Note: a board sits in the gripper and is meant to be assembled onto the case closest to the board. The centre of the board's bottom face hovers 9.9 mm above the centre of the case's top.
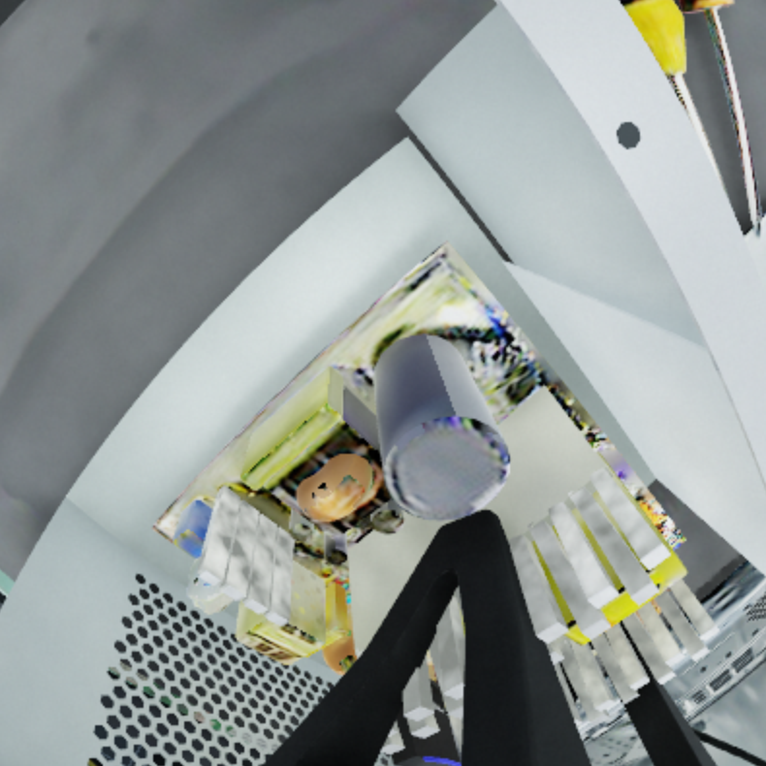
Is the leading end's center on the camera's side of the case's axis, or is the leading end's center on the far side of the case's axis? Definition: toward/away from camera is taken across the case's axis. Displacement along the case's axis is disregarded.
Far side
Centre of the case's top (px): [381, 500]
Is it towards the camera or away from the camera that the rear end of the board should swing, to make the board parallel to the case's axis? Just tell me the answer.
Towards
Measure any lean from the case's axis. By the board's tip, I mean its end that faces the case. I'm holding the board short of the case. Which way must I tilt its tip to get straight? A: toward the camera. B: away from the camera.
B
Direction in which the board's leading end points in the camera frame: [-0.26, -0.43, 0.86]
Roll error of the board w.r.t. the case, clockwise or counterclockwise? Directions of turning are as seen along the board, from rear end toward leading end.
Counterclockwise
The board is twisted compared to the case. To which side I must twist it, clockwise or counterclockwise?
Clockwise
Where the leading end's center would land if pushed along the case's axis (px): [445, 527]
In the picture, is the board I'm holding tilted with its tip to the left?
No
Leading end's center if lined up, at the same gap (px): [386, 520]
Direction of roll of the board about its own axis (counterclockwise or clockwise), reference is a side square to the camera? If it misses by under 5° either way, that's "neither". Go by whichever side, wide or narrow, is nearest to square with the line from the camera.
Counterclockwise
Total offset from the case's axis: 23.3 mm
